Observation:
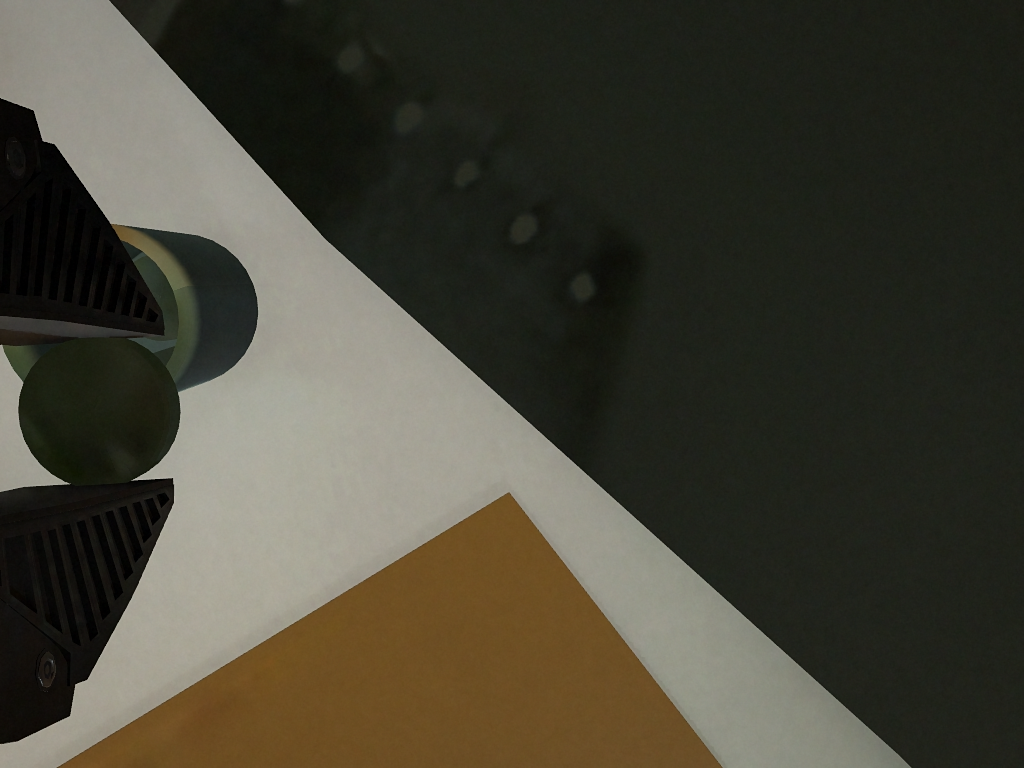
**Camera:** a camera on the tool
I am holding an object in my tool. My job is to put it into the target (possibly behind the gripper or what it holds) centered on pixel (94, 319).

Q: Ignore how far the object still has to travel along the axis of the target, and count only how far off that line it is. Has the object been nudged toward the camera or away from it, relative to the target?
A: Toward it
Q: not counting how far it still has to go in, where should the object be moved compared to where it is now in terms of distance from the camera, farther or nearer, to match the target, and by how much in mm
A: farther, 7.1 mm
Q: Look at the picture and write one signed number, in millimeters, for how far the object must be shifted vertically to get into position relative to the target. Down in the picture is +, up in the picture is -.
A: -16.5 mm
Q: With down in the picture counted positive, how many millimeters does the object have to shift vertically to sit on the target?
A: -16.5 mm
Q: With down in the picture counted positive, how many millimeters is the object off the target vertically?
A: 16.5 mm
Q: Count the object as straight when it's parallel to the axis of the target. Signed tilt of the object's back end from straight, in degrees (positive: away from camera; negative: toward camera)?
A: +2°
